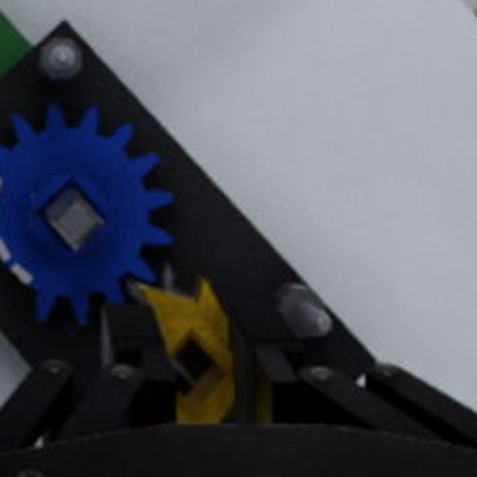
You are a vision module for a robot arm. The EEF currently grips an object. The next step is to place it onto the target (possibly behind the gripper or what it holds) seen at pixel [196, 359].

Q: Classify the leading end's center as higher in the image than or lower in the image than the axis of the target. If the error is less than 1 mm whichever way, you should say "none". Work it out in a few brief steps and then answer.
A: Leading end at (181, 359), target at (196, 359)
Gap along the axis ≈ 2.0 mm
Pushed straight on, it lands at (180, 357)
Its miss has a component of 2.5 px up in the image
Scale that way ≈ 5.69 px/mm
Offset = 2.5 / 5.69 = 0.4 mm
Answer: none
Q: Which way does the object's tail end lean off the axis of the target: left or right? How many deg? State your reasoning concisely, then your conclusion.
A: Leading end at (181, 359)
10 mm back along its center line: (190, 371)
If it were straight, that would be at (190, 371)
The difference has a component of 0.1 px right
At about 5.6 px/mm, that's 0.1 / 5.6 = 0.0 mm
Its tail end leans asin(0.0 / 10) = 0° that way
Answer: 0 deg
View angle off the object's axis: 14 deg
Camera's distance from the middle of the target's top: 22.5 cm
